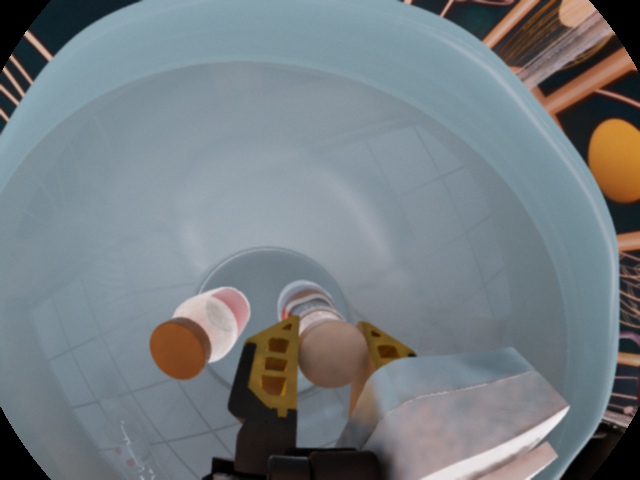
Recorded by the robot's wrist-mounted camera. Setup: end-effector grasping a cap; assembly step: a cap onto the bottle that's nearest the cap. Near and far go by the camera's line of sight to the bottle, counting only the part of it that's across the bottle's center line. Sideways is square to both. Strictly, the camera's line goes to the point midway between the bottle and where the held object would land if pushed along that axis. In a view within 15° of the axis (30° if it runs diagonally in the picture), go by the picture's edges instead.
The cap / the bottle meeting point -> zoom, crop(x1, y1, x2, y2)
crop(240, 280, 360, 400)
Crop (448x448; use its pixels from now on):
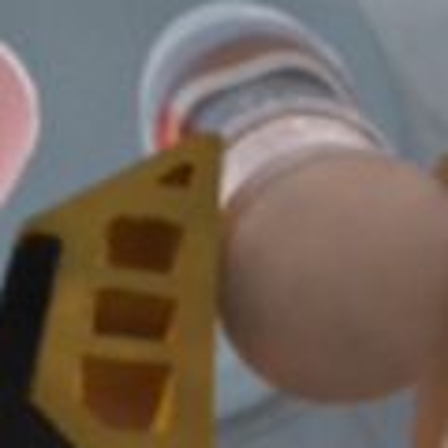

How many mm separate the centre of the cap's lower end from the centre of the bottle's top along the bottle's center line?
18.0 mm

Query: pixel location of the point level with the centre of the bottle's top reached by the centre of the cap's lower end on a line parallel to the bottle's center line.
[313, 228]

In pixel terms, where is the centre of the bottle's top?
[313, 230]

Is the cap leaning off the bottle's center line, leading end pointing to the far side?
yes

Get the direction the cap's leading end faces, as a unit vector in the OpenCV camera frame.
[-0.15, 0.23, 0.96]

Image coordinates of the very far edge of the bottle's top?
[360, 309]

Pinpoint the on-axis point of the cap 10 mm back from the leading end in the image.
[346, 278]

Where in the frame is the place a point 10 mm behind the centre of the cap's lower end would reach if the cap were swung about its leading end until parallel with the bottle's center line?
[347, 287]

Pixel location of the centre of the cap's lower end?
[333, 263]

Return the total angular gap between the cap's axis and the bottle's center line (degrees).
8°
